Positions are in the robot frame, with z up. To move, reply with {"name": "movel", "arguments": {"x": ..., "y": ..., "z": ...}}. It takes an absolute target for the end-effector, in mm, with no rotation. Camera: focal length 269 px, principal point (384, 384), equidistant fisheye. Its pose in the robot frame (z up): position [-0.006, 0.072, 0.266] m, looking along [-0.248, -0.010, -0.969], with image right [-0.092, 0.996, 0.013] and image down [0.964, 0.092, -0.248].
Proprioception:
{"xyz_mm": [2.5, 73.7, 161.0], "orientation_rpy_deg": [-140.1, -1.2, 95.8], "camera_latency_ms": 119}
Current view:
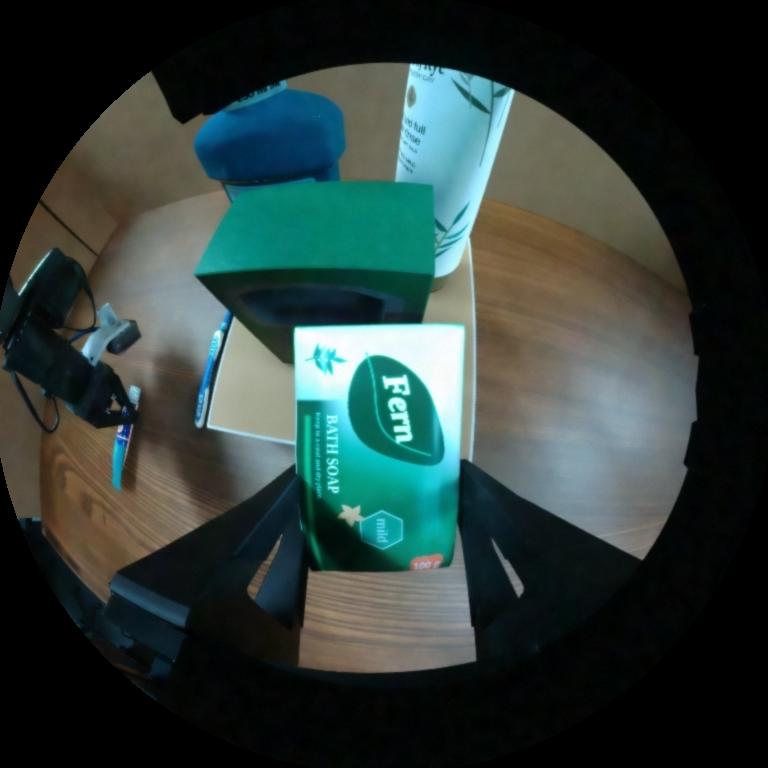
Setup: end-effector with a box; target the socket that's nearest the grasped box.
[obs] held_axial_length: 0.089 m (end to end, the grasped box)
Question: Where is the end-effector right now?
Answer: [2.5, 73.7, 161.0]
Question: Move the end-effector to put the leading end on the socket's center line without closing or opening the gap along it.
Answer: {"name": "movel", "arguments": {"x": 2.5, "y": 47.0, "z": 158.2}}
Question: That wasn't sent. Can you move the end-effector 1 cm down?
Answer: {"name": "movel", "arguments": {"x": 2.5, "y": 73.7, "z": 151.0}}
